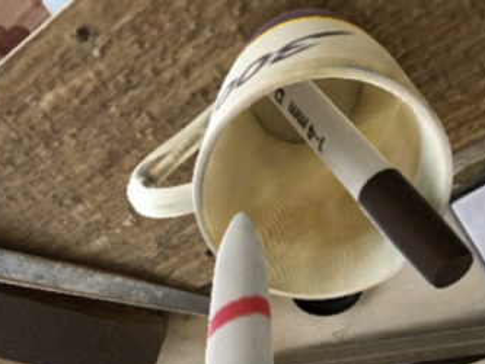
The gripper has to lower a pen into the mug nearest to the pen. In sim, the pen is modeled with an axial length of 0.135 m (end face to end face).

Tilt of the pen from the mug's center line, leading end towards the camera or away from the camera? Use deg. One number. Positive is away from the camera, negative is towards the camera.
-6.0
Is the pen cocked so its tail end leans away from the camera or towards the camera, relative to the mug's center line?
away
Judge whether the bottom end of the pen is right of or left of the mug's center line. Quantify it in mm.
left, 25.2 mm
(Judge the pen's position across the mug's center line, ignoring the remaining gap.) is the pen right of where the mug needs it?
no
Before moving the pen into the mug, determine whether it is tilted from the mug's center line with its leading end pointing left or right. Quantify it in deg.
right, 0.8 deg
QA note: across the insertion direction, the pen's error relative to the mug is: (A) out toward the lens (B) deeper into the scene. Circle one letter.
A
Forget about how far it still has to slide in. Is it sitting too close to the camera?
Yes
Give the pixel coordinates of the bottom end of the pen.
x=241, y=213
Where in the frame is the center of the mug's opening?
x=319, y=200
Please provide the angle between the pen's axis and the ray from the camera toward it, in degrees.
38.1 deg
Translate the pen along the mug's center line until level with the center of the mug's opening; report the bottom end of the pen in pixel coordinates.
x=242, y=192
